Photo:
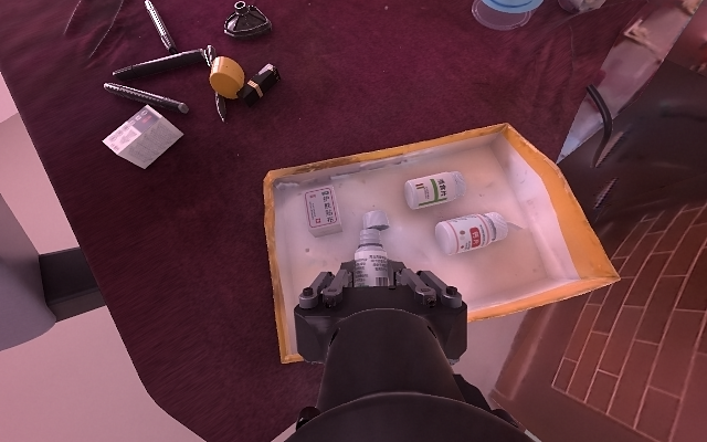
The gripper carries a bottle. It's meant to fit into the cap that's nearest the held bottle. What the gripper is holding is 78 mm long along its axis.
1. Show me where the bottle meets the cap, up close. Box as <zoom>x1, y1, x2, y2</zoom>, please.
<zoom>320, 190, 440, 310</zoom>
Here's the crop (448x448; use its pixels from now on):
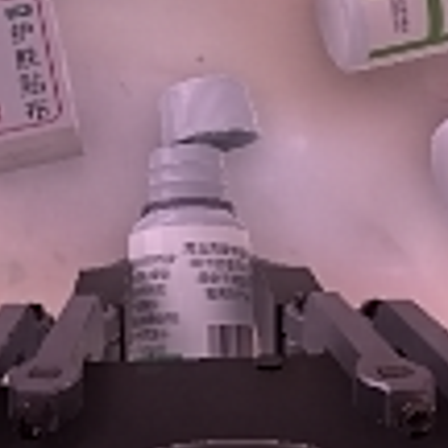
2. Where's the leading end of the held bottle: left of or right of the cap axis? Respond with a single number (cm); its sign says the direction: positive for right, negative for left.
-0.8
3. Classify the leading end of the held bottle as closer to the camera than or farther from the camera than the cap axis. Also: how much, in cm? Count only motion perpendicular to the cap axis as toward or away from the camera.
Can't tell exactly from this view: probably between 1.4 cm closer and 0.7 cm farther. I'd look again from closer, or from another side.
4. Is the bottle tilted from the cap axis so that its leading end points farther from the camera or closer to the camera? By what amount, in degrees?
4.4° farther
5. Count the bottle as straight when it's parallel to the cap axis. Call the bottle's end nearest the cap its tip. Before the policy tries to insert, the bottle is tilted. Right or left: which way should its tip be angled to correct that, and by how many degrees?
Left, 6.6 degrees
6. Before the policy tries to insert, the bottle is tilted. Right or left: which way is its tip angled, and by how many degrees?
Right, 6.6 degrees
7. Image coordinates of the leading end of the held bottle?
(186, 155)
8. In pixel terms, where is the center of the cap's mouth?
(212, 143)
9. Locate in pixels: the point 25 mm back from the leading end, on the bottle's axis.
(189, 240)
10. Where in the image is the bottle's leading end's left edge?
(149, 157)
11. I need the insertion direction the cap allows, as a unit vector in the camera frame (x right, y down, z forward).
[-0.13, -0.95, 0.29]
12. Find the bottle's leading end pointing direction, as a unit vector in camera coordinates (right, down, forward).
[-0.01, -0.94, 0.35]
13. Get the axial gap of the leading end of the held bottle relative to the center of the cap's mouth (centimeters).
0.3
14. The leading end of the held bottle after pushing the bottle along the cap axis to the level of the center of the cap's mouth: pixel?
(184, 145)
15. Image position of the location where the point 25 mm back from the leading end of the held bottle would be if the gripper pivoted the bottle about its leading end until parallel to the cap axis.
(199, 240)
